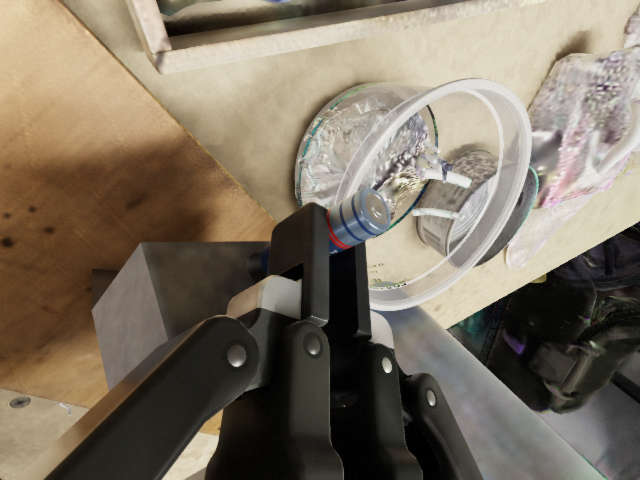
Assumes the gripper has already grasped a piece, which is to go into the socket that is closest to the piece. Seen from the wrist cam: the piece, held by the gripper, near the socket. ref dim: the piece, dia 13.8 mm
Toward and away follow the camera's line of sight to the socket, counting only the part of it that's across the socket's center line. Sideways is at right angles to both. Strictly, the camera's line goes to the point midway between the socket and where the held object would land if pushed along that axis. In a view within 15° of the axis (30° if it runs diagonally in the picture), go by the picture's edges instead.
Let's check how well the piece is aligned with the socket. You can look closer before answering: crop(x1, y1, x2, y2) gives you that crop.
crop(190, 150, 370, 330)
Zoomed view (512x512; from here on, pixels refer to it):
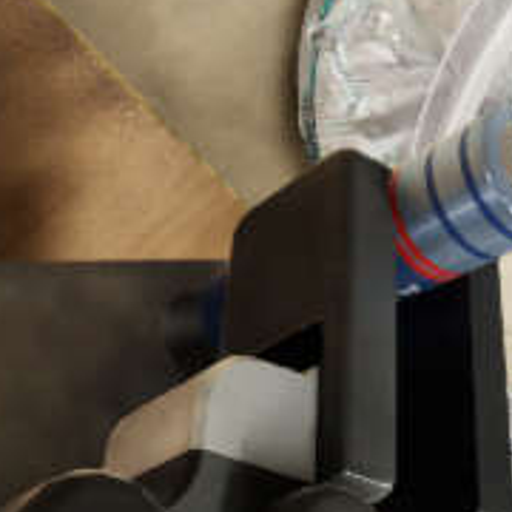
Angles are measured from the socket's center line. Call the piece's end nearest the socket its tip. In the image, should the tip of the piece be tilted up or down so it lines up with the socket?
down
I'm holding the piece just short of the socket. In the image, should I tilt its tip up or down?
Down
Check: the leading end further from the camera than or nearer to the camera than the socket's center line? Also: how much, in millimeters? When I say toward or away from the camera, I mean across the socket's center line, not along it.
further, 4 mm
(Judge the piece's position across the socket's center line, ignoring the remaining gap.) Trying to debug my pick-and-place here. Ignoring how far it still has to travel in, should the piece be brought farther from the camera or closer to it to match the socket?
Closer
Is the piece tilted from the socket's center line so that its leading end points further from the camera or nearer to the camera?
further
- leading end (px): (241, 319)
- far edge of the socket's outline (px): (241, 316)
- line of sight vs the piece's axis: 41°
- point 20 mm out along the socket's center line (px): (308, 260)
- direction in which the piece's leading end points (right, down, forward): [-0.67, 0.35, 0.65]
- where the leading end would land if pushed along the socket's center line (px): (230, 328)
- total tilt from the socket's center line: 12°
